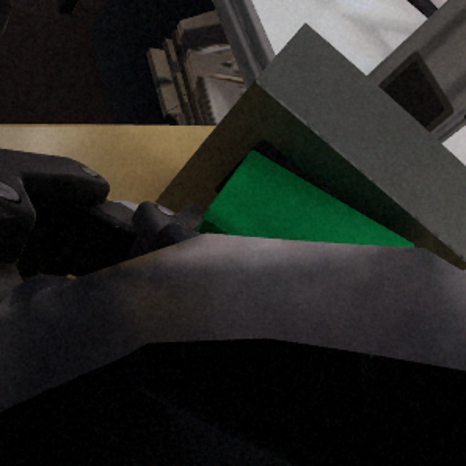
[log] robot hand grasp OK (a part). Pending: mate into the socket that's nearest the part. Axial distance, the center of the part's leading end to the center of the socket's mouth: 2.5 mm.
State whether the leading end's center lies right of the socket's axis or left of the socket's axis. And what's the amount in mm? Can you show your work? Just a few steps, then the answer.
Leading end at (314, 227), socket at (308, 223)
Gap along the axis ≈ 2.5 mm
Pushed straight in, it lands at (316, 222)
Its miss has a component of 6.6 px right
Scale that way ≈ 2.88 px/mm
Offset = 6.6 / 2.88 = 2.3 mm
Answer: Right, 2.3 mm
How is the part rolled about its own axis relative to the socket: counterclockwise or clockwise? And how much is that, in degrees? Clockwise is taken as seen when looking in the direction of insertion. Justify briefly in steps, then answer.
Across its leading end, its midline runs from (235, 180) to (391, 271)
Matched to the socket, that would run from (244, 167) to (380, 281)
So it's rolled about 12° counterclockwise
Answer: Counterclockwise, 12°
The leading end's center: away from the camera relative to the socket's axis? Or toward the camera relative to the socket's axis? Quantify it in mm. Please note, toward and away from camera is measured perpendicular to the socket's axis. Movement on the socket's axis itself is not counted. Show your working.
Leading end at (314, 227), socket at (308, 223)
Gap along the axis ≈ 2.5 mm
Pushed straight in, it lands at (316, 222)
Its miss has a component of 4.5 px toward the camera
Scale that way ≈ 2.07 px/mm
Offset = 4.5 / 2.07 = 2.2 mm
Answer: Toward, 2.2 mm
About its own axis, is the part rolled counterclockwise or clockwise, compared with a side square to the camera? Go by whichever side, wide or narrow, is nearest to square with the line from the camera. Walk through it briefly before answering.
Across its leading end, its midline runs from (235, 180) to (391, 271)
Square to the camera, that would run from (231, 188) to (397, 264)
So it's rolled about 8° clockwise
Answer: Clockwise
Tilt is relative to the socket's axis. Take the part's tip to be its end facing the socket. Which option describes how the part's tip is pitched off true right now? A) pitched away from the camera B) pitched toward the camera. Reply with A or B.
A
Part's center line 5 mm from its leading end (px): (310, 235)
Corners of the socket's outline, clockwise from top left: (262, 137), (407, 257), (347, 295), (213, 189)
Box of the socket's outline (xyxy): [213, 137, 407, 295]
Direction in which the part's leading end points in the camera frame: [0.29, -0.49, 0.82]
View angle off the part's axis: 42°
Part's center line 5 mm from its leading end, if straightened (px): (310, 236)
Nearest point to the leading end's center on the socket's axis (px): (306, 228)
